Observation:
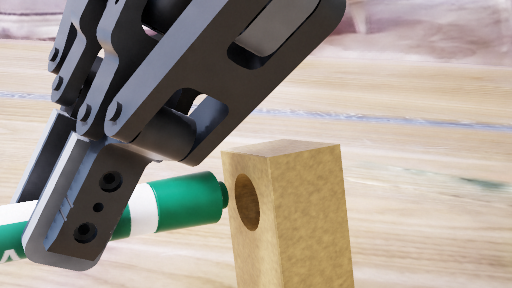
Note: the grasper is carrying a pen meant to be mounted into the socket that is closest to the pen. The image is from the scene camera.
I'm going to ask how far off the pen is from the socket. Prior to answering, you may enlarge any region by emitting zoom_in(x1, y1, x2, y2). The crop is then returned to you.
zoom_in(90, 70, 290, 270)
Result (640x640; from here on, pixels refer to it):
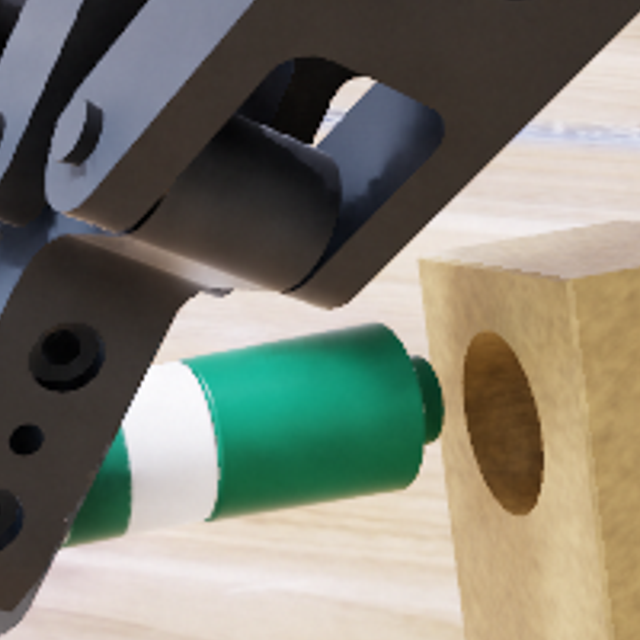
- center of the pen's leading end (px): (425, 398)
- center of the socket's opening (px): (501, 423)
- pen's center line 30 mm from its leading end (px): (164, 446)
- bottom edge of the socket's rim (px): (520, 516)
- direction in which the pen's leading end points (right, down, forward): [0.86, -0.12, 0.49]
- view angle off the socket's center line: 67 deg
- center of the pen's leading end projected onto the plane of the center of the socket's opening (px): (480, 387)
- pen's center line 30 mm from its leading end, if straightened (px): (159, 454)

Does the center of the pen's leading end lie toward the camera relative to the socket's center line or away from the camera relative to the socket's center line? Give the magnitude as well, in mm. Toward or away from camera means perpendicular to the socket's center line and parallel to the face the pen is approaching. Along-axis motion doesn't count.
away, 3.8 mm

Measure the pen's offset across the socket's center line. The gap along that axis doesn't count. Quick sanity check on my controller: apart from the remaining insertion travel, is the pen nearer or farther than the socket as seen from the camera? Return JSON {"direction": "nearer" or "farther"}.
{"direction": "farther"}

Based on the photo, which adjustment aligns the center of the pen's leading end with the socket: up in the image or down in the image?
down

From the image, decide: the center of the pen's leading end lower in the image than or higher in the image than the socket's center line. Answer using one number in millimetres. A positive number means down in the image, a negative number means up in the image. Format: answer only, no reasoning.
-4.4

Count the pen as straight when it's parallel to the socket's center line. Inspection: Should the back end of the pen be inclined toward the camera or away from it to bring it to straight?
The back end should be inclined 5° away from the camera.
